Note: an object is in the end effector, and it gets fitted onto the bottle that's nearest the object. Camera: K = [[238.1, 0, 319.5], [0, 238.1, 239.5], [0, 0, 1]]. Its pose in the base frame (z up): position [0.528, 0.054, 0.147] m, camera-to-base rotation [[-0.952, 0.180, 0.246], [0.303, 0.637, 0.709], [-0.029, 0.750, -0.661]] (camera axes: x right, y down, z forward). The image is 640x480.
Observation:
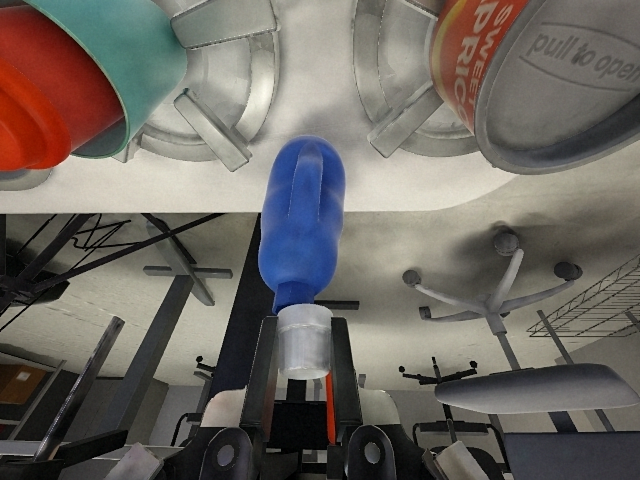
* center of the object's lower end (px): (305, 315)
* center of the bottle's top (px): (292, 312)
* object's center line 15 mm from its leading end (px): (304, 351)
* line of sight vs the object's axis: 66 degrees
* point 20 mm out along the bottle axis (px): (287, 358)
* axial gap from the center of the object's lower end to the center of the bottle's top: 3 mm
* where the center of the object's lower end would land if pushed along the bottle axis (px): (305, 308)
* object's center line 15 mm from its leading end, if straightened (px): (302, 351)
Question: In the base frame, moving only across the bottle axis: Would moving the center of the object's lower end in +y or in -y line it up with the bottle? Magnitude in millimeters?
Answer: 2 mm +y
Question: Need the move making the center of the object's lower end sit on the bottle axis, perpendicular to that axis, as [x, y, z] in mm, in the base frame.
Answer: [7.4, 2.1, 0.0]
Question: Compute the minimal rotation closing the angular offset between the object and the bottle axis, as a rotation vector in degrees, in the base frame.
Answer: [1, 3, 0]
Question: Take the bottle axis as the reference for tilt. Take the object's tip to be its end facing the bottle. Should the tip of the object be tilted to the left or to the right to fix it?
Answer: The tip should be tilted to the right.
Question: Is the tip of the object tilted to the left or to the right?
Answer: The tip is tilted to the left.
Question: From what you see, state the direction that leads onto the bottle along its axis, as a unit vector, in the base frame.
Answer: [0.00, 0.00, -1.00]
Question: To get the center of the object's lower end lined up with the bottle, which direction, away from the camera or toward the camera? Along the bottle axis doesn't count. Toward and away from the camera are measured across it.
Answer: away
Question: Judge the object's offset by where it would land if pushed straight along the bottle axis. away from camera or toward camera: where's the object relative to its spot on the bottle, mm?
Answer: toward camera, 5 mm
